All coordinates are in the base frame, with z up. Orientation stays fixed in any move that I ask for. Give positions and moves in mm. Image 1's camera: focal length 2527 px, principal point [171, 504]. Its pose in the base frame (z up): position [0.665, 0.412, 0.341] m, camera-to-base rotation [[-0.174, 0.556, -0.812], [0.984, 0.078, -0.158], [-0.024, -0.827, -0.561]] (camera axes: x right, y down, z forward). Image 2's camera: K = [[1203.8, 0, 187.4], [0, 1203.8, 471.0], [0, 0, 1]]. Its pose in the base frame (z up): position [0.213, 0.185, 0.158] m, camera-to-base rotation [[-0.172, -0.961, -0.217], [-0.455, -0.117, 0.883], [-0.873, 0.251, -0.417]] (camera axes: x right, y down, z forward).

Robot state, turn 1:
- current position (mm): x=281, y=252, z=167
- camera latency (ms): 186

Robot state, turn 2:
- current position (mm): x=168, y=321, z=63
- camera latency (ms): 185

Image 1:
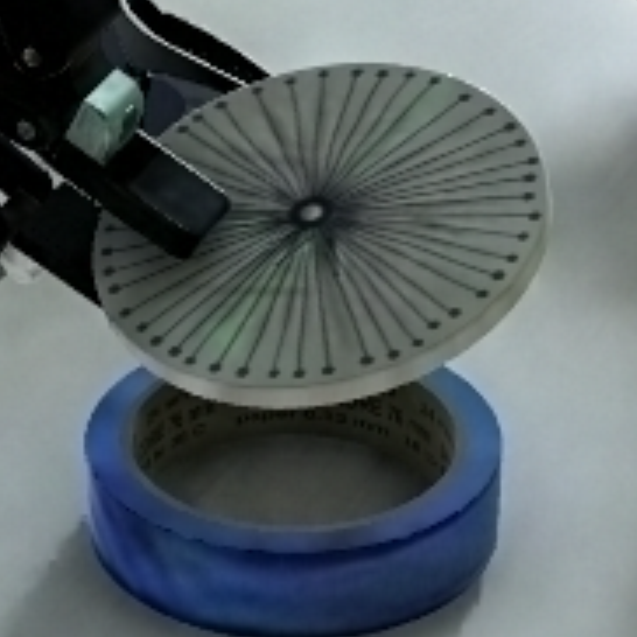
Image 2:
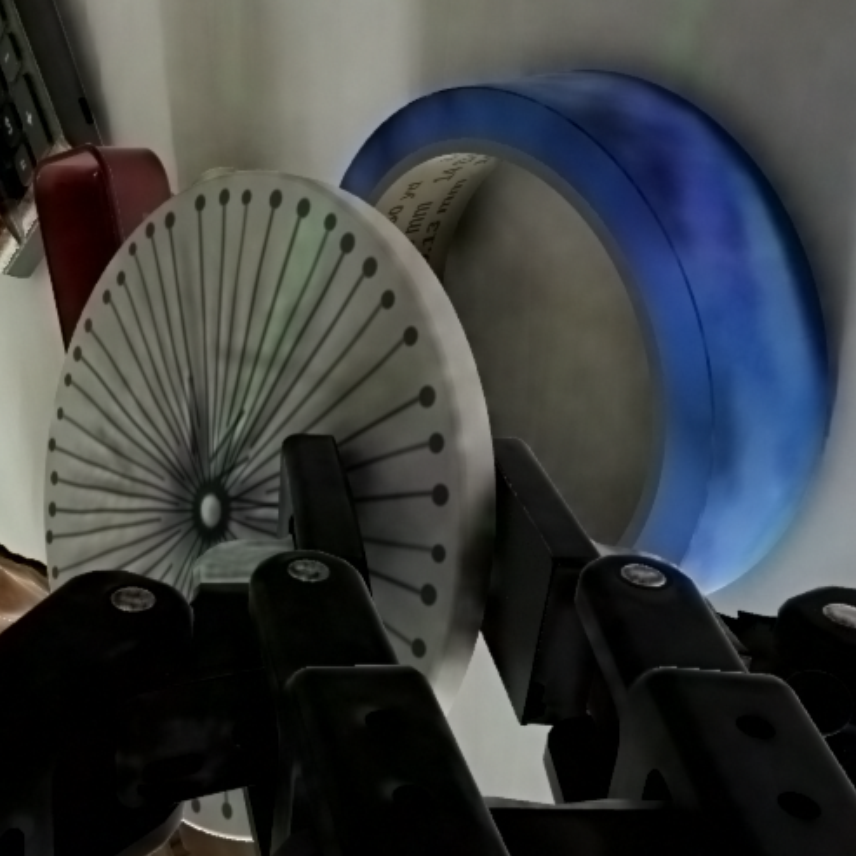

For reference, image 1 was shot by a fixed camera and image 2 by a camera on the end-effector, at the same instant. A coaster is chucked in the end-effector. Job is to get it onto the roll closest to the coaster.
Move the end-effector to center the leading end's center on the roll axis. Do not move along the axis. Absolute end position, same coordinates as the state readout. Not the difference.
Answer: x=179, y=316, z=63
